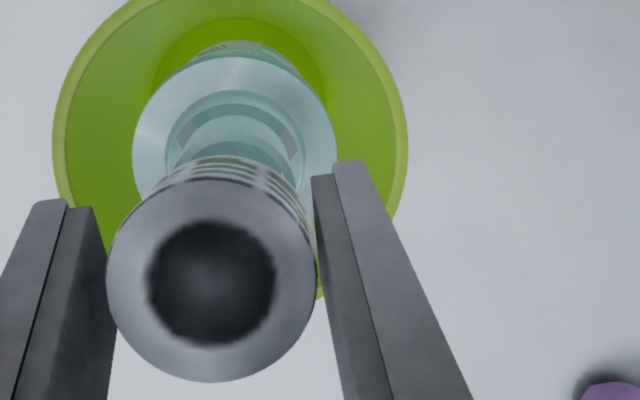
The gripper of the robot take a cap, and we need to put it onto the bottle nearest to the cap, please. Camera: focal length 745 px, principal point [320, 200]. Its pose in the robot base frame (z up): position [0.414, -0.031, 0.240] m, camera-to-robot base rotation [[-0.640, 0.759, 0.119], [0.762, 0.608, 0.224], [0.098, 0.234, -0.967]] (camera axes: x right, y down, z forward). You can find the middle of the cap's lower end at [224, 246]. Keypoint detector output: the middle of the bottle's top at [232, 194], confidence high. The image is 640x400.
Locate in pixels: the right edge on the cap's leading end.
[315, 244]
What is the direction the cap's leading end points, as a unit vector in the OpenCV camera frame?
[-0.06, -0.13, 0.99]
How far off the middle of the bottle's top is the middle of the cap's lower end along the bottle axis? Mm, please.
Hard to tell from nearly end-on: roughly 0 to 12 mm. A side view would help.
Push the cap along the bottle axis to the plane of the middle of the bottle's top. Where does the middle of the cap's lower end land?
[225, 232]
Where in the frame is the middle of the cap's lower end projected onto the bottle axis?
[231, 206]
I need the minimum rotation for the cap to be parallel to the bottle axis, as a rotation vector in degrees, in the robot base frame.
[-5, 3, 0]
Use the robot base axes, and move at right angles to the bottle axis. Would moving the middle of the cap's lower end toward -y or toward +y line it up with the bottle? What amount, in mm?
-y, 3.0 mm
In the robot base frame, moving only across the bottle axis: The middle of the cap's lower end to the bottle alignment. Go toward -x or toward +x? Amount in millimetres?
-x, 5.6 mm
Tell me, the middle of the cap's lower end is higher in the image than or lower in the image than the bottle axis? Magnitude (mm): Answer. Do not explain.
Lower, 6.2 mm
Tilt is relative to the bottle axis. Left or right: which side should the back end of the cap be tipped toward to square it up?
Right
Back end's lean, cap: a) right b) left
b
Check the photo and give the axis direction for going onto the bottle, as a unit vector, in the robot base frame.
[0.00, 0.00, -1.00]
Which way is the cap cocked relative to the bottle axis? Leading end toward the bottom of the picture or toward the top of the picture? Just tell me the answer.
Down
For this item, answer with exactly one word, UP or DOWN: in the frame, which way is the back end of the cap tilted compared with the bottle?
UP
